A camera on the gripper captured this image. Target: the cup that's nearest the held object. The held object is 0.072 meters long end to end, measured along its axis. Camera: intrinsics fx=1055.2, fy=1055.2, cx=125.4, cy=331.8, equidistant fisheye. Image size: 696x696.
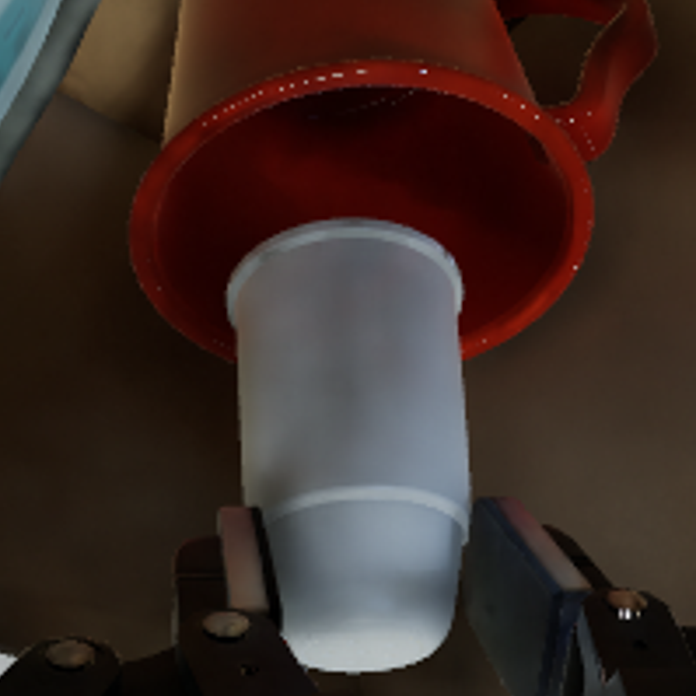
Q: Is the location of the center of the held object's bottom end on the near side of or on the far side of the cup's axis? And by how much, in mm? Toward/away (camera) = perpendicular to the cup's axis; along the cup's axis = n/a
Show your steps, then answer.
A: Leading end at [344, 291], cup at [364, 252]
Gap along the axis ≈ 4.2 mm
Pushed straight in, it lands at [342, 274]
Its miss has a component of 19.3 px to the far side
Scale that way ≈ 3.34 px/mm
Offset = 19.3 / 3.34 = 5.8 mm
Answer: Far side, 5.8 mm

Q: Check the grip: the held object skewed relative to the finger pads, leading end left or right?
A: Right

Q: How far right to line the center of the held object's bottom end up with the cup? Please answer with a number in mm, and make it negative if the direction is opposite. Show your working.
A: Leading end at [344, 291], cup at [364, 252]
Gap along the axis ≈ 4.2 mm
Pushed straight in, it lands at [342, 274]
Its miss has a component of 23.7 px left
Scale that way ≈ 5.15 px/mm
Offset = 23.7 / 5.15 = 4.6 mm
Answer: 4.6
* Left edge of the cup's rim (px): [153, 273]
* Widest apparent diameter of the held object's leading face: 234 px
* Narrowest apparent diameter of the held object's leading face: 143 px
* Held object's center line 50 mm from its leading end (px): [357, 528]
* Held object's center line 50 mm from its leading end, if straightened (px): [360, 526]
